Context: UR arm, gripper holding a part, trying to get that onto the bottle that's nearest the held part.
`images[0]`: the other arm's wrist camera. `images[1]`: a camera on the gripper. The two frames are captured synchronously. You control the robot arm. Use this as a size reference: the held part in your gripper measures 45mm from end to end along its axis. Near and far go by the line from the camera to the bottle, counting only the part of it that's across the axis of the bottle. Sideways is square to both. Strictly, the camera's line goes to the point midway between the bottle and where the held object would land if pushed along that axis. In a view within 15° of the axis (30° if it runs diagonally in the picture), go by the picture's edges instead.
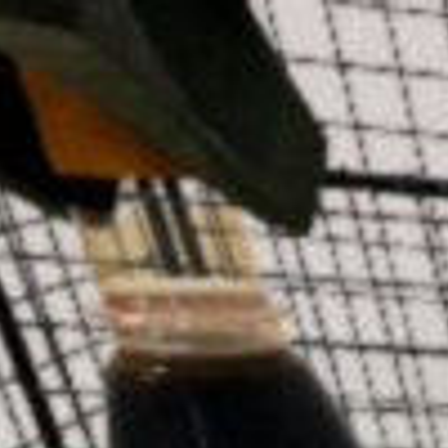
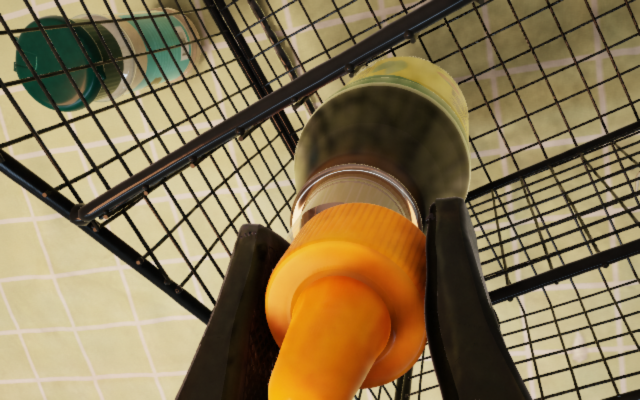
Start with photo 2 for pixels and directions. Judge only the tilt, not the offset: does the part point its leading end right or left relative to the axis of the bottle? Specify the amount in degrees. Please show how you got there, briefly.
Leading end at (363, 274)
30 mm back along its center line: (325, 355)
If it were straight, that would be at (335, 358)
The difference has a component of 10.0 px left
At about 6.42 px/mm, that's 10.0 / 6.42 = 1.6 mm
Its back end leans asin(1.6 / 30) = 3° that way, so its leading end points right
So: 3° right
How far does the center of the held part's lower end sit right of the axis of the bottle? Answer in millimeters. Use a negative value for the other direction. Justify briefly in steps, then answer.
Leading end at (363, 274), bottle at (352, 233)
Gap along the axis ≈ 19.9 mm
Pushed straight on, it lands at (376, 237)
Its miss has a component of 23.7 px right
Scale that way ≈ 4.29 px/mm
Offset = 23.7 / 4.29 = 5.5 mm
So: +5.5
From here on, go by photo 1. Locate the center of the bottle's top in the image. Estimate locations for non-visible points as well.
(184, 290)
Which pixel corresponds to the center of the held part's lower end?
(163, 171)
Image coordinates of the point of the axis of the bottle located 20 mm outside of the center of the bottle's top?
(141, 166)
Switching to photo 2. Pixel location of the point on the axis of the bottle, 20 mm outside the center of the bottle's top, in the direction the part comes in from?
(336, 270)
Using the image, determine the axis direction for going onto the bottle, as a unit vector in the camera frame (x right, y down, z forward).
[0.22, -0.32, 0.92]
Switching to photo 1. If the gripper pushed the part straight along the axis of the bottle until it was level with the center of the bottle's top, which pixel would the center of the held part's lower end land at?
(205, 294)
